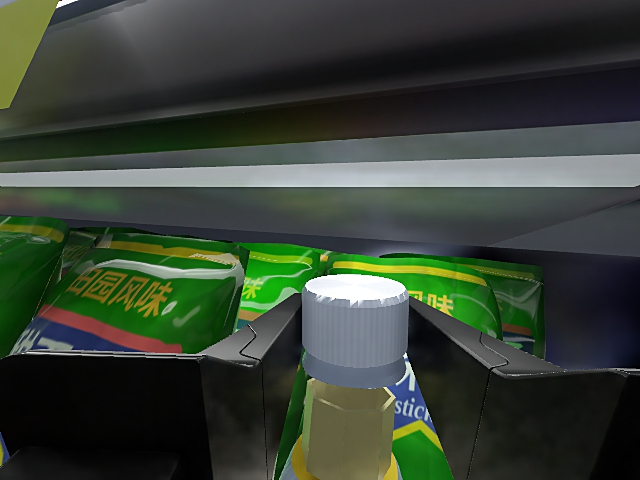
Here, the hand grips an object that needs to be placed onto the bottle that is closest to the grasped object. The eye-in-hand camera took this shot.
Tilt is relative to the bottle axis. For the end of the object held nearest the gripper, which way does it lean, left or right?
left

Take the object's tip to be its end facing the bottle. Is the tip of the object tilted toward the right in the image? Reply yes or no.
yes

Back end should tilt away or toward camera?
away

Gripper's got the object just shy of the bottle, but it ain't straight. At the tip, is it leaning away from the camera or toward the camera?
Away
